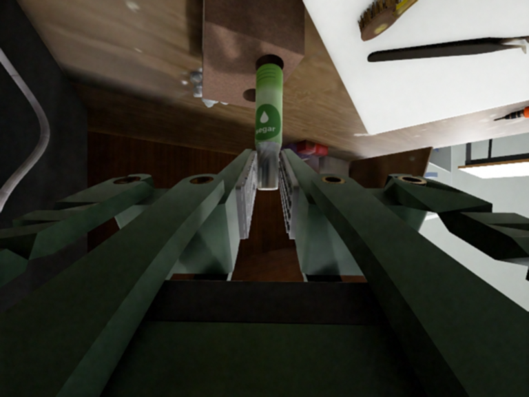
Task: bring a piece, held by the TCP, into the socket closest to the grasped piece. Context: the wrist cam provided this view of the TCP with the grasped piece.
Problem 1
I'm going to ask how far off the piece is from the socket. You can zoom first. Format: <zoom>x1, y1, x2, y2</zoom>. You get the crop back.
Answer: <zoom>200, 20, 350, 170</zoom>
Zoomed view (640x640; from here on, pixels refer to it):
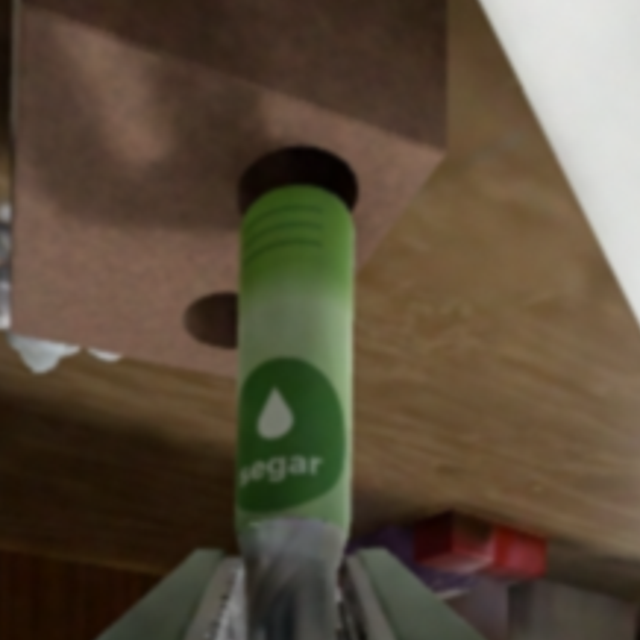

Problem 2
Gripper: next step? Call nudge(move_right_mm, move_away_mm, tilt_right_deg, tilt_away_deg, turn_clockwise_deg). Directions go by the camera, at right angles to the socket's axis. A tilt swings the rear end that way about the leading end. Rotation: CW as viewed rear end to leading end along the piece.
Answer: nudge(0.0, 2.9, 0, 1, 0)

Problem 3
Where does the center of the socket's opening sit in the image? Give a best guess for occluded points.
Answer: [296, 196]

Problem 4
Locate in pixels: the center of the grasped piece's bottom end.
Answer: [296, 225]

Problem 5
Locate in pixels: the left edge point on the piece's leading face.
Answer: [239, 226]

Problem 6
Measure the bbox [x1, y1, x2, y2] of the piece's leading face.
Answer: [240, 179, 352, 264]

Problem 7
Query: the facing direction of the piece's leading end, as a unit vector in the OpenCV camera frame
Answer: [0.00, -1.00, 0.02]

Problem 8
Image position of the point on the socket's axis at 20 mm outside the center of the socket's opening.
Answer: [296, 312]

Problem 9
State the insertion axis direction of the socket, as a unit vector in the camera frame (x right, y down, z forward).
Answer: [0.00, -1.00, 0.00]

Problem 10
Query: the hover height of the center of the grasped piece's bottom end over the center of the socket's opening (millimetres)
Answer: 7.1 mm

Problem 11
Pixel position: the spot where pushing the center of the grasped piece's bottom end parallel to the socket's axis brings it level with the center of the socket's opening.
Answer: [296, 183]
